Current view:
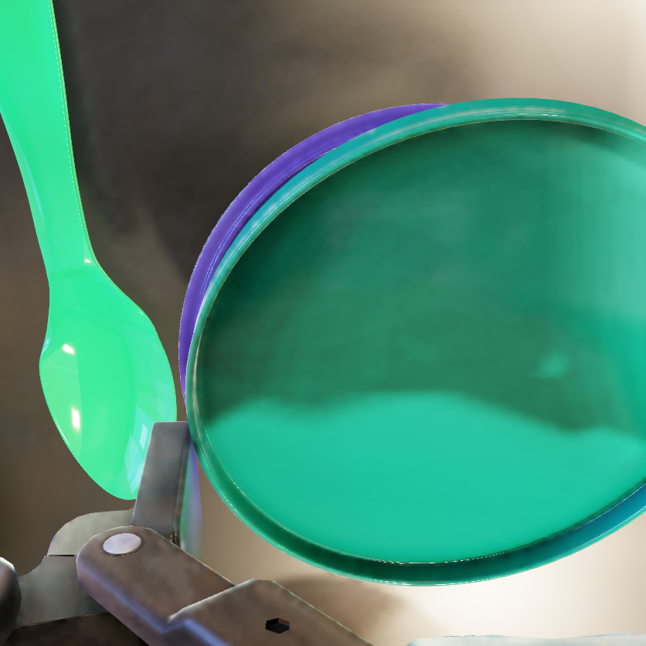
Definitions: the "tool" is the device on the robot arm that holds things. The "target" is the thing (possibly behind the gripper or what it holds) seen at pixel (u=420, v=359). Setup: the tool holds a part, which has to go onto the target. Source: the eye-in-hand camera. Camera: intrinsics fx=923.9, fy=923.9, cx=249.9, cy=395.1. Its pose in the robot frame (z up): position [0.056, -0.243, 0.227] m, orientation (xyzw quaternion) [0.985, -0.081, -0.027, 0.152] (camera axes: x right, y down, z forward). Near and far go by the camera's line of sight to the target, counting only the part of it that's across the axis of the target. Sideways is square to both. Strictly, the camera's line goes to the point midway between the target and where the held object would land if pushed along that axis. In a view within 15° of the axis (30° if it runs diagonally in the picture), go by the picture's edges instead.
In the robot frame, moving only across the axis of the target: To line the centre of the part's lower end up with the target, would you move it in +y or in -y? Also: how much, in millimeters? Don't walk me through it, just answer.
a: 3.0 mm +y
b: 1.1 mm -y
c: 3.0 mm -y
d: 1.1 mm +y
c

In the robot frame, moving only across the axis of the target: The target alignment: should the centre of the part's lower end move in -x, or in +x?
-x

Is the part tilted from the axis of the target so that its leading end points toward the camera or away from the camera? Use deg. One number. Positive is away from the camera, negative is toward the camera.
-16

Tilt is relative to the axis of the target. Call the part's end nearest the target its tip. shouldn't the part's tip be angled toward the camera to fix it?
no

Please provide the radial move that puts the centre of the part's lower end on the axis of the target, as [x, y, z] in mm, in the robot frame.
[-4.4, -3.0, 0.0]

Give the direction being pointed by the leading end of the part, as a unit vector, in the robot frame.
[0.01, 0.31, -0.95]

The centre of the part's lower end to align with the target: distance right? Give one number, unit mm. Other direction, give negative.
-5.3

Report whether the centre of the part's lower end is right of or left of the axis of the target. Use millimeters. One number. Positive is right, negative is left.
+5.3

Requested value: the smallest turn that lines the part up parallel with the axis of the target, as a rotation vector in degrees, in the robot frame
[-18, 1, 0]

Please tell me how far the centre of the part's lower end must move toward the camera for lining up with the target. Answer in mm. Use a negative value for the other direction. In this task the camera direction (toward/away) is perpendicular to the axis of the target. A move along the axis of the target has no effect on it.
-1.0

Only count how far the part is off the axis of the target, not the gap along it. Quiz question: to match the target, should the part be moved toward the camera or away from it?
Away from it

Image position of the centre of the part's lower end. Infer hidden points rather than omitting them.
(460, 365)

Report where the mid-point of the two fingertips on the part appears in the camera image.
(433, 437)

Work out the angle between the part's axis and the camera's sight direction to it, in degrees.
36

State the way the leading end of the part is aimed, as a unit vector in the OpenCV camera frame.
[-0.01, -0.58, 0.81]

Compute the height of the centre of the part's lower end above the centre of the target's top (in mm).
17.0

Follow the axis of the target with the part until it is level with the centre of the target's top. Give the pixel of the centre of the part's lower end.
(442, 340)
